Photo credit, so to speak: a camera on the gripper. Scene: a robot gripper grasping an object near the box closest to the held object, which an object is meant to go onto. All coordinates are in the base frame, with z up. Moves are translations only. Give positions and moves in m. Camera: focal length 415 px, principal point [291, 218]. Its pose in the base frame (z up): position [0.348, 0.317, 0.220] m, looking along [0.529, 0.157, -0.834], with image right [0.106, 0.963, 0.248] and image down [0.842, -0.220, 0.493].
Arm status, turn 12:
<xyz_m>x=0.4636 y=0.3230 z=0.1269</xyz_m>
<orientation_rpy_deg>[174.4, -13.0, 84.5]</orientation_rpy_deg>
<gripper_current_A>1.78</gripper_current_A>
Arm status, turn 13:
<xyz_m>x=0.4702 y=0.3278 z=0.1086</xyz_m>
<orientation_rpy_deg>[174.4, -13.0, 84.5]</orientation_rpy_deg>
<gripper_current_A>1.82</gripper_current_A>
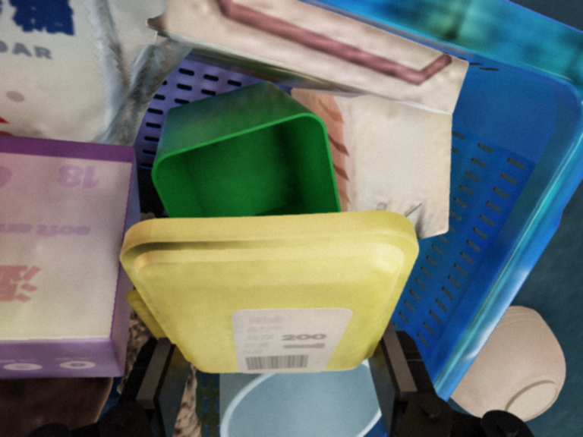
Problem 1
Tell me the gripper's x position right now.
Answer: 0.4702
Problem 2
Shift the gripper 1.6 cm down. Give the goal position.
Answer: x=0.4702 y=0.3278 z=0.0926
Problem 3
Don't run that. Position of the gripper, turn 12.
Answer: x=0.4636 y=0.3230 z=0.1269
